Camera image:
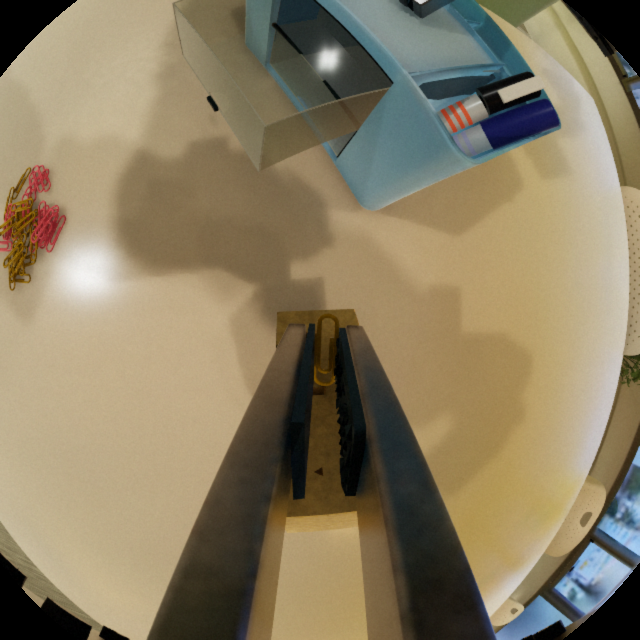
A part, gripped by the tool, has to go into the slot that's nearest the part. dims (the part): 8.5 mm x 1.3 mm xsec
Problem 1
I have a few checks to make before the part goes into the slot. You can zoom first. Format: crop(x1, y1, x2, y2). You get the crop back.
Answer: crop(260, 300, 380, 420)
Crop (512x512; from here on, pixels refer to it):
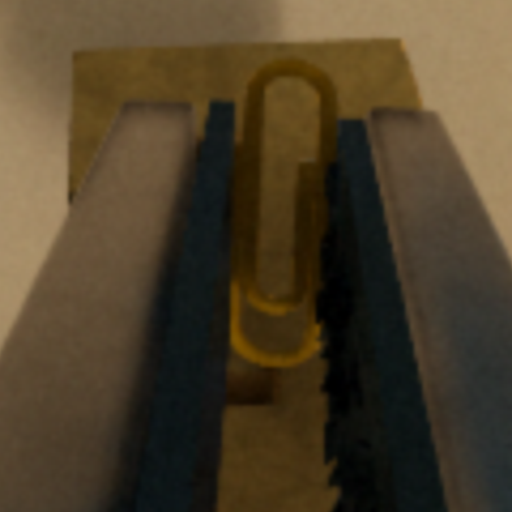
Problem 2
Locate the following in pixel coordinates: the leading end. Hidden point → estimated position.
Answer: (271, 365)
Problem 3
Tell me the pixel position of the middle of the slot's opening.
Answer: (220, 390)
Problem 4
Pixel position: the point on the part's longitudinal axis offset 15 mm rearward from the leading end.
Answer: (277, 222)
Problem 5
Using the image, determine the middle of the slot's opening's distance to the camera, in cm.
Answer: 10.4 cm
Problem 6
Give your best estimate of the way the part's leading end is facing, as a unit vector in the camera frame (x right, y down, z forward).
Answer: [-0.02, 0.88, 0.47]
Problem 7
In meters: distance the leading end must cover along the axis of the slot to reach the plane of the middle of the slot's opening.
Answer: 0.0028 m
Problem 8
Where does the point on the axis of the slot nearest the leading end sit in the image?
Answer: (220, 371)
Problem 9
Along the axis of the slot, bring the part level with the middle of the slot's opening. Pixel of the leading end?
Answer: (269, 384)
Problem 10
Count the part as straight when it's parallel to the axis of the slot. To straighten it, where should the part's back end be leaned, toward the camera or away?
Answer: It should be leaned toward the camera.
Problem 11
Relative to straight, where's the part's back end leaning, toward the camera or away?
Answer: It's leaning away from the camera.
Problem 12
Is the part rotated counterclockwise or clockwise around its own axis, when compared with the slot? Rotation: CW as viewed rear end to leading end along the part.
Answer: Clockwise
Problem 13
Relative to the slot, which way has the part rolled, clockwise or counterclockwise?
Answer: Clockwise
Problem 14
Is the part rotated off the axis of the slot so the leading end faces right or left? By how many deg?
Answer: Right, 0.5°
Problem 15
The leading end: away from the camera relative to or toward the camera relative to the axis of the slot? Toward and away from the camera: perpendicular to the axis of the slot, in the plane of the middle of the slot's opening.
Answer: Away
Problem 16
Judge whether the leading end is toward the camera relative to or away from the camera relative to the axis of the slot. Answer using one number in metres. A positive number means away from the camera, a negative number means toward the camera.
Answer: +0.0008
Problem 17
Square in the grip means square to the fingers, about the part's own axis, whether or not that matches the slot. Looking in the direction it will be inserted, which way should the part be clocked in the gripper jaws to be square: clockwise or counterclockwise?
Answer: Counterclockwise
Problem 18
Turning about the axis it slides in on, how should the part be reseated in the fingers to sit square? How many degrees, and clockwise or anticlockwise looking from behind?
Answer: 8.8 degrees anticlockwise
